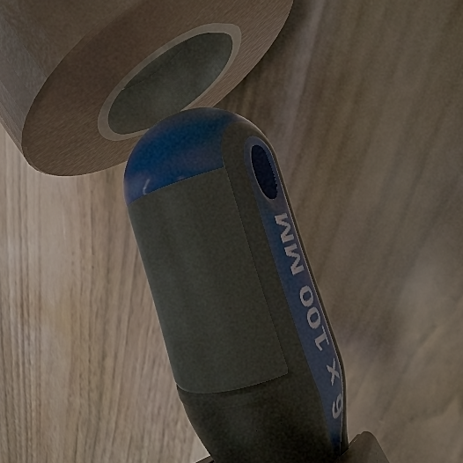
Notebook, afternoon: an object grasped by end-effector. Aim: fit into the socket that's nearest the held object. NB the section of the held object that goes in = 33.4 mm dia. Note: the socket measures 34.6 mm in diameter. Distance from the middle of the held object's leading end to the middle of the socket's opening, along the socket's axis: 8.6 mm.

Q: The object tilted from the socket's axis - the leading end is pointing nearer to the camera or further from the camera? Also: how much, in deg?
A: Further, 4.0°

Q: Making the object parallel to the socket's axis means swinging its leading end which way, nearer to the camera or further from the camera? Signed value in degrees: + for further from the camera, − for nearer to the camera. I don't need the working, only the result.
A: -4.0

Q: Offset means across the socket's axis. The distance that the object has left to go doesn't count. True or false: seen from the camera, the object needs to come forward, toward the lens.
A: False

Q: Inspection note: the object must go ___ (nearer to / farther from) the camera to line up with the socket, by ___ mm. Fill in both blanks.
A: Farther from, 4.2 mm

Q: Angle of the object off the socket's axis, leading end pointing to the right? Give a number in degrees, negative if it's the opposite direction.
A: 18.4

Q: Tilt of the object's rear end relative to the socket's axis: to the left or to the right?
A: Left
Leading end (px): (182, 119)
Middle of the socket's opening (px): (172, 87)
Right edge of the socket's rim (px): (233, 42)
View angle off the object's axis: 70.9°
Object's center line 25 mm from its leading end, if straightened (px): (249, 210)
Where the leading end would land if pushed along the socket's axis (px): (160, 88)
